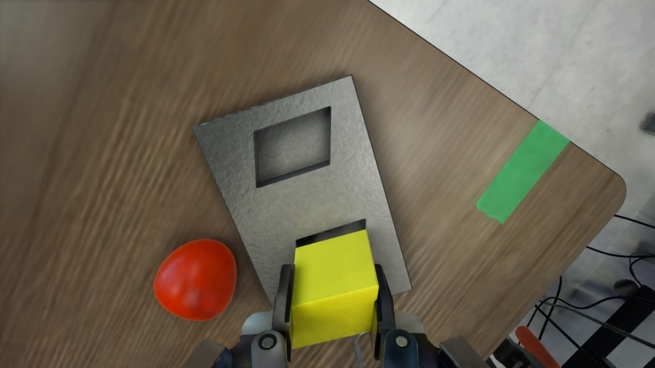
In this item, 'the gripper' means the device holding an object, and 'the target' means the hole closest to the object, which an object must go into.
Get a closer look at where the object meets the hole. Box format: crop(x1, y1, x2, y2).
crop(240, 170, 430, 360)
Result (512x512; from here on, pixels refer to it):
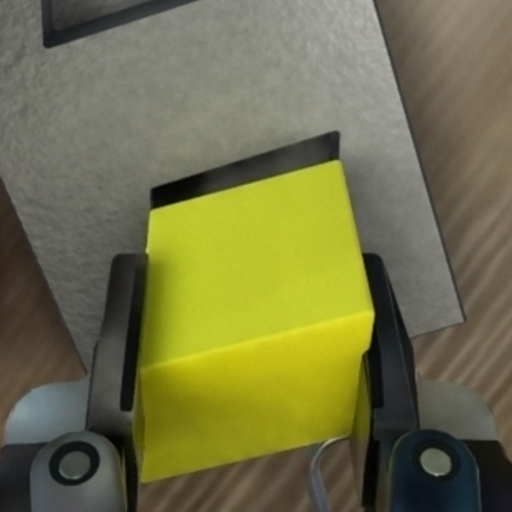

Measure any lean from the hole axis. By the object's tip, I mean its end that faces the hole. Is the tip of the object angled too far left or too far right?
Too far right

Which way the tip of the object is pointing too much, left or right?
It points too much to the right.

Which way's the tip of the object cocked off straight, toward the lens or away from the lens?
Toward

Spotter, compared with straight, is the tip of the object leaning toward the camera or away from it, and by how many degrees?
Toward the camera, 11°

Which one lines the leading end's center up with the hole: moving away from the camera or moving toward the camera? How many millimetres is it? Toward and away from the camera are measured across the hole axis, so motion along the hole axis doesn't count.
0 mm
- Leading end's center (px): (242, 239)
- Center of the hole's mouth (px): (243, 224)
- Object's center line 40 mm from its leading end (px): (250, 402)
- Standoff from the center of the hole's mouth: 5 mm
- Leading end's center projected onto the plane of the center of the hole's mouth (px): (240, 226)
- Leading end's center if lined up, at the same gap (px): (244, 237)
